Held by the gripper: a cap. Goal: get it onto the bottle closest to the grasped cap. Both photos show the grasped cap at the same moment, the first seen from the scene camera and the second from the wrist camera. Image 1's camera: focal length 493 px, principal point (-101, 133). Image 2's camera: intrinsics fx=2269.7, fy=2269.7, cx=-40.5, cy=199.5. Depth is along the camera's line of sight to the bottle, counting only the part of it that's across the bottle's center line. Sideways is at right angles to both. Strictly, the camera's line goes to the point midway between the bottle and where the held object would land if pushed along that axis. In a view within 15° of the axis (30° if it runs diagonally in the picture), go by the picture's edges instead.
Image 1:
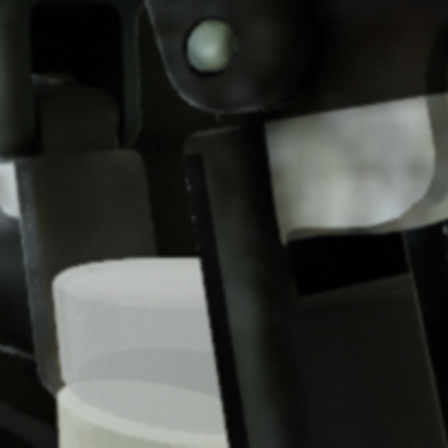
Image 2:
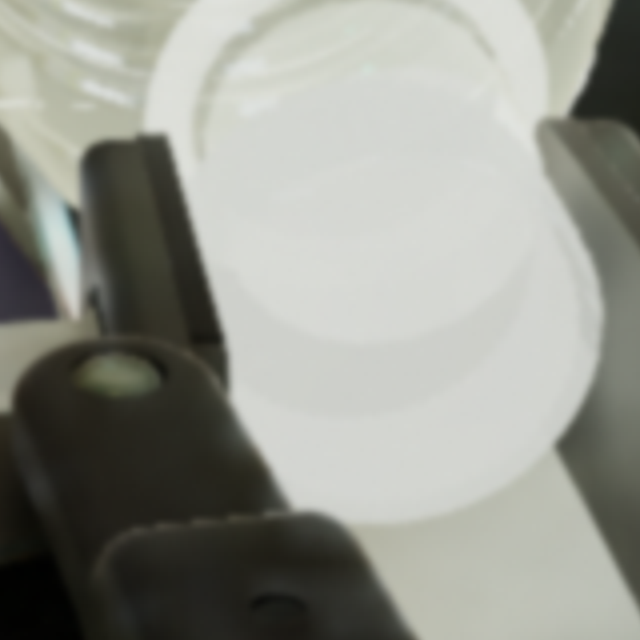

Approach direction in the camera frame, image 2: [-0.05, -0.51, 0.86]
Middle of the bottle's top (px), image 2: (385, 210)
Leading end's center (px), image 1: (179, 380)
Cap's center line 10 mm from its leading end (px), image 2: (384, 325)
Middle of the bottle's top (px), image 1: (153, 406)
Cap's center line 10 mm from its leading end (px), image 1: (168, 300)
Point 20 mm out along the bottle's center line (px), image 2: (449, 363)
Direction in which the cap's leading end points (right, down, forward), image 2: [-0.02, -0.40, 0.92]
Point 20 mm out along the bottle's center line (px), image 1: (142, 250)
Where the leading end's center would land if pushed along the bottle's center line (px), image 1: (182, 412)
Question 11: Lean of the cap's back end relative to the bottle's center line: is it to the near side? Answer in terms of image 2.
Yes
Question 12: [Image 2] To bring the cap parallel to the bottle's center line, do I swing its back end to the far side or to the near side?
Far side
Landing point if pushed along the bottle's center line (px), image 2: (348, 236)
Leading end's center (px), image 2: (359, 263)
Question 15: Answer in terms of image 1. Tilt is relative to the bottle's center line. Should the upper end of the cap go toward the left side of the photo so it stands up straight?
No
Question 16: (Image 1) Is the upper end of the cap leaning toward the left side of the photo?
Yes
